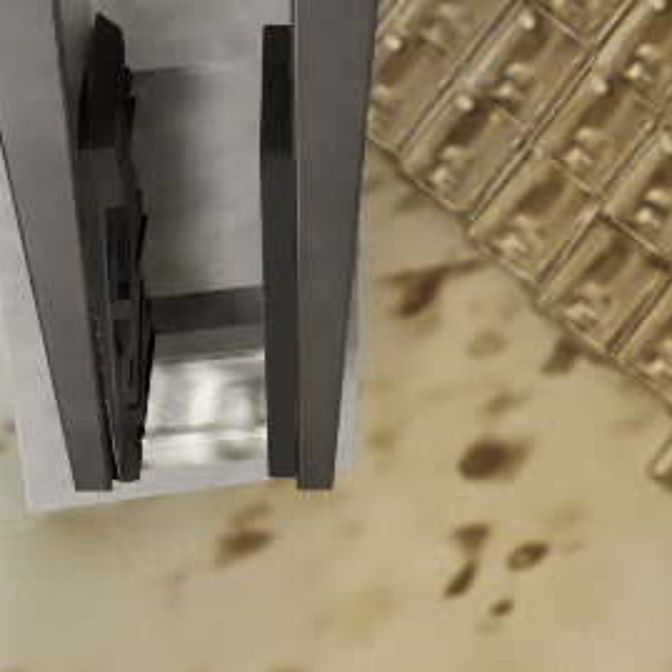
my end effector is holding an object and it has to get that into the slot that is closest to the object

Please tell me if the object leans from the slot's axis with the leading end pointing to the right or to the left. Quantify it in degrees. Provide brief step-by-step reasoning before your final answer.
Leading end at (208, 364)
10 mm back along its center line: (205, 432)
If it were straight, that would be at (222, 432)
The difference has a component of 16.6 px to the left
At about 9.39 px/mm, that's 16.6 / 9.39 = 1.8 mm
Its back end leans asin(1.8 / 10) = 10° that way, so its leading end points to the right
Answer: Right, 10°
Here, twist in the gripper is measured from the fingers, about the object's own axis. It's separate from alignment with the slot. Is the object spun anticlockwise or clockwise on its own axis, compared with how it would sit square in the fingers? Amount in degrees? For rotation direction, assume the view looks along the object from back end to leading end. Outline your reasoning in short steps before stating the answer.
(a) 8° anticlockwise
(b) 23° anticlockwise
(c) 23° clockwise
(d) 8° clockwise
Across its leading end, its midline runs from (137, 371) to (280, 357)
Square in the fingers, that would run from (136, 364) to (281, 364)
So it's rolled about 8° anticlockwise
Answer: a
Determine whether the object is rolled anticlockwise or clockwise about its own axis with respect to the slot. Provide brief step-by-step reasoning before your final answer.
Across its leading end, its midline runs from (137, 371) to (280, 357)
Matched to the slot, that would run from (136, 363) to (281, 364)
So it's rolled about 9° anticlockwise
Answer: Anticlockwise
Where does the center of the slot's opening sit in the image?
(197, 311)
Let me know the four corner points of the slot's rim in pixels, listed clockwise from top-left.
(117, 301), (274, 283), (275, 321), (120, 340)
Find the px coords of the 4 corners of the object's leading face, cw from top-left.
(133, 357), (276, 343), (283, 371), (142, 384)
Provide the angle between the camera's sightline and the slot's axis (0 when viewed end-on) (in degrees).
47°
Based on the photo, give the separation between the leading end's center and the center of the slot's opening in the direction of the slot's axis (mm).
8.0 mm
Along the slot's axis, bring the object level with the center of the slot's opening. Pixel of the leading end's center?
(198, 312)
